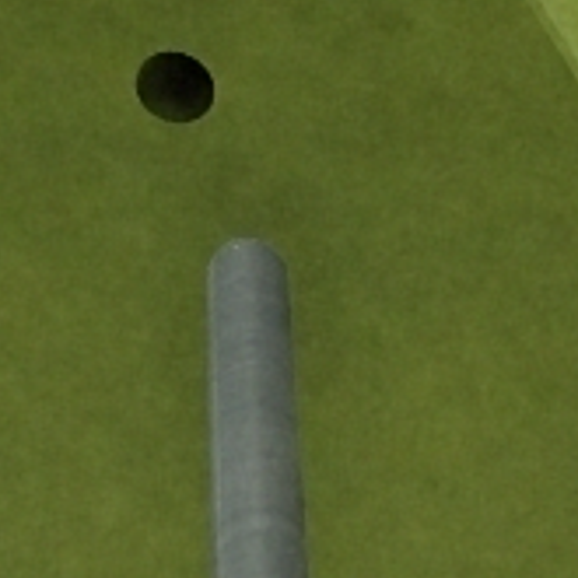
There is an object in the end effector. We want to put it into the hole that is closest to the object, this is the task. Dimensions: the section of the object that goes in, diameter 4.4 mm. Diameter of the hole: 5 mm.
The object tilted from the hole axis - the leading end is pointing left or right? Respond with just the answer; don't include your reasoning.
Left
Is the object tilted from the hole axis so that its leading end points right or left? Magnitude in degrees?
Left, 10°
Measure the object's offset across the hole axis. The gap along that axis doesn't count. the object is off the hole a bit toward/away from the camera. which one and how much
toward, 3.2 mm
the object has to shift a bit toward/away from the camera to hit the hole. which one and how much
away, 3.2 mm
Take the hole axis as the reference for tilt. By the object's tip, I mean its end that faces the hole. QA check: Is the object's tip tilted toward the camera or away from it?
The tip is tilted 7° away from the camera.
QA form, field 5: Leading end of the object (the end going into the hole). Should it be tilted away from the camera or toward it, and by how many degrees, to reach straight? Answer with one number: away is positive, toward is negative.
-7°
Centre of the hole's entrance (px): [175, 87]
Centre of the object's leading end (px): [246, 258]
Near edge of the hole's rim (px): [187, 54]
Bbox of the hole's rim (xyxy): [135, 51, 214, 123]
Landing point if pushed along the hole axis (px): [303, 89]
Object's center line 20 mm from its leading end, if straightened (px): [172, 480]
